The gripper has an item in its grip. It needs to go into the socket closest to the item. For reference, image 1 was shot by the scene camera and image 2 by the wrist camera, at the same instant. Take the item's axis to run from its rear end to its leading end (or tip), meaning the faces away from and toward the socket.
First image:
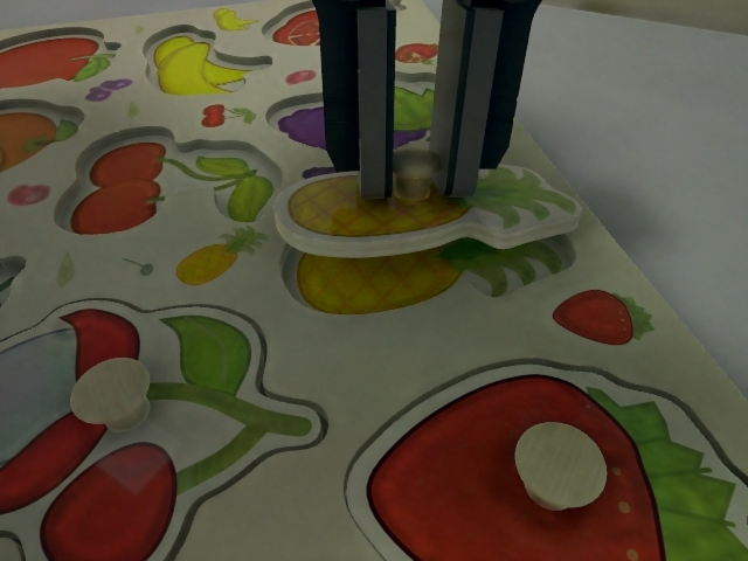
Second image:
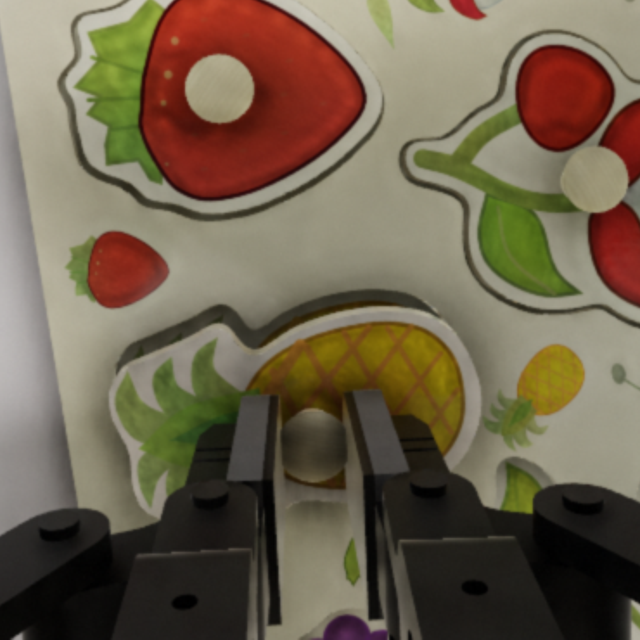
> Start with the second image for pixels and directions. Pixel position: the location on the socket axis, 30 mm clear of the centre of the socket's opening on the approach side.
(307, 429)

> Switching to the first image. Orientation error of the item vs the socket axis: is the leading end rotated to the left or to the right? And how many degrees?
2 deg left

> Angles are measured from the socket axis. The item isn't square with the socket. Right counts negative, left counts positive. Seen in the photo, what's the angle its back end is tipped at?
-2°

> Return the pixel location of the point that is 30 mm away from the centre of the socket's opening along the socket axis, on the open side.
(426, 134)

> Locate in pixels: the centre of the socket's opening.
(421, 245)

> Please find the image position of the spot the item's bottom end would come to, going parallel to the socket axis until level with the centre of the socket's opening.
(421, 244)

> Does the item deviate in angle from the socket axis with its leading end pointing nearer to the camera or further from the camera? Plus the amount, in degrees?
12 deg nearer

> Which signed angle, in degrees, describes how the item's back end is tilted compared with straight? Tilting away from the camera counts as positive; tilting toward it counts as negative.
+12°

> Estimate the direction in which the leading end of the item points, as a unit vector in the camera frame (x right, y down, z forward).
[-0.01, 0.83, 0.56]

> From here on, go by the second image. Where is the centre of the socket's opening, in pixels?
(294, 398)

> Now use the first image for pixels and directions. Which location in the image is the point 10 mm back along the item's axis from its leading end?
(425, 172)

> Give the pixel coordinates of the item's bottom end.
(422, 213)

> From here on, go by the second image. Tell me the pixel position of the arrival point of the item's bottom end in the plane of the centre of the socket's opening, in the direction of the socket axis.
(294, 399)

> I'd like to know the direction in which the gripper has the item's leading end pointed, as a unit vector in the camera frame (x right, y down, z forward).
[-0.01, -0.17, 0.99]

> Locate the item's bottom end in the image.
(298, 408)

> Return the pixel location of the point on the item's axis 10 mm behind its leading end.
(299, 429)
